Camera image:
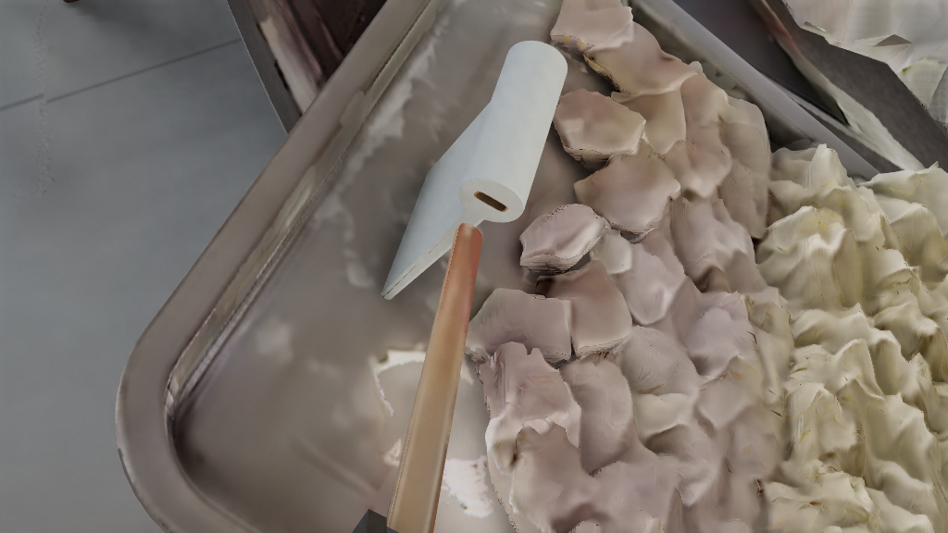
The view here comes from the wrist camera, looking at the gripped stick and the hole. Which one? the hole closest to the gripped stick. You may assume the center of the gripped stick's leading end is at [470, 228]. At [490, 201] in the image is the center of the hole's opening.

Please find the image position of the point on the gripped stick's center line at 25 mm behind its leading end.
[457, 293]
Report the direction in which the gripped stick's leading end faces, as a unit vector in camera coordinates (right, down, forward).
[0.12, -0.61, 0.78]
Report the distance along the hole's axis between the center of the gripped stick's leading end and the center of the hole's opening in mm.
7.4 mm
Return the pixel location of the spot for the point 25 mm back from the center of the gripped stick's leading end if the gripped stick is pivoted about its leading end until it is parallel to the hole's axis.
[441, 313]
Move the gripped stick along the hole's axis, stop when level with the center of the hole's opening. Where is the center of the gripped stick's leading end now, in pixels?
[478, 204]
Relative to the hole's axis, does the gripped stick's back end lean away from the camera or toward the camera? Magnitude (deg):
20° toward
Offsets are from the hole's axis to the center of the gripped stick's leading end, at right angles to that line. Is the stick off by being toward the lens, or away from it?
Away from the lens, 2.9 mm.
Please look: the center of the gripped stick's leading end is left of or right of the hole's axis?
left
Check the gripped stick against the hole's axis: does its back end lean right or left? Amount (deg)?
5° right
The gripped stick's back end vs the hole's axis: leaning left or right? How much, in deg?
5° right
